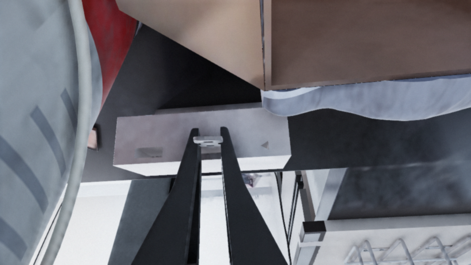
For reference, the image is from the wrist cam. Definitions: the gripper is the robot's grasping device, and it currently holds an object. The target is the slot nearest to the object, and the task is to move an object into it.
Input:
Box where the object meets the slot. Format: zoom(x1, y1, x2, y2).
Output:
zoom(170, 80, 270, 180)
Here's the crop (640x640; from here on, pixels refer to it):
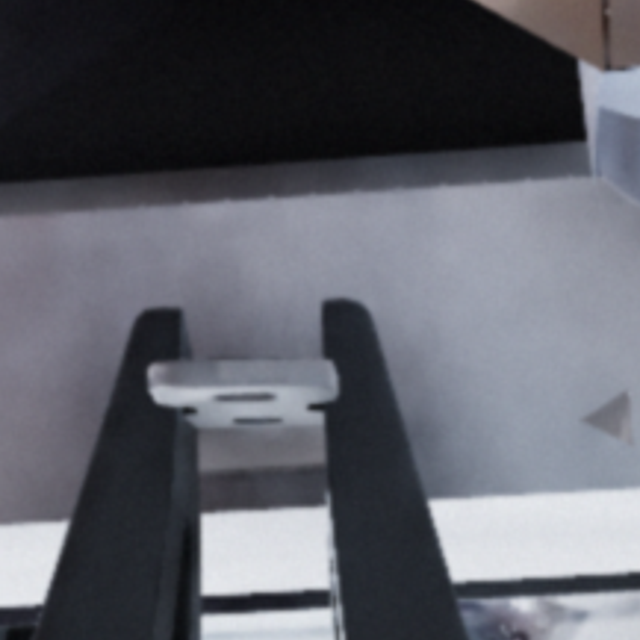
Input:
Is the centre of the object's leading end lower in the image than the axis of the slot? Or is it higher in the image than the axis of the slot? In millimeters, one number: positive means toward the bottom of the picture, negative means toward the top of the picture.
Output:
-1.0
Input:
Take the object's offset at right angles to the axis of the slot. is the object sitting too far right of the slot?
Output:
yes
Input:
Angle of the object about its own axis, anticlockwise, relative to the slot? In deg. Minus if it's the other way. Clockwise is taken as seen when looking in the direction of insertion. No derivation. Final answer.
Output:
-1
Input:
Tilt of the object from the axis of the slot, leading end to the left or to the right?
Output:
Left
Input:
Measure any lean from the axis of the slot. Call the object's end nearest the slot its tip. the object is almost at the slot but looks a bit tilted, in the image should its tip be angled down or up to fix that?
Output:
its tip should be angled down.
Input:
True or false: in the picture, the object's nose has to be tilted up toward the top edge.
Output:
False
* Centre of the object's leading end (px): (261, 416)
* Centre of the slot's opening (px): (232, 441)
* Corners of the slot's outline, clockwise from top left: (140, 414), (323, 403), (325, 468), (140, 479)
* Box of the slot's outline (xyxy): [140, 403, 325, 479]
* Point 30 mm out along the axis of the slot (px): (152, 343)
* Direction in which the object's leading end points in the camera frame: [-0.06, 0.11, 0.99]
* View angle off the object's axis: 4 deg
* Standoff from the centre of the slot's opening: 4.7 mm
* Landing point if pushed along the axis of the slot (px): (270, 429)
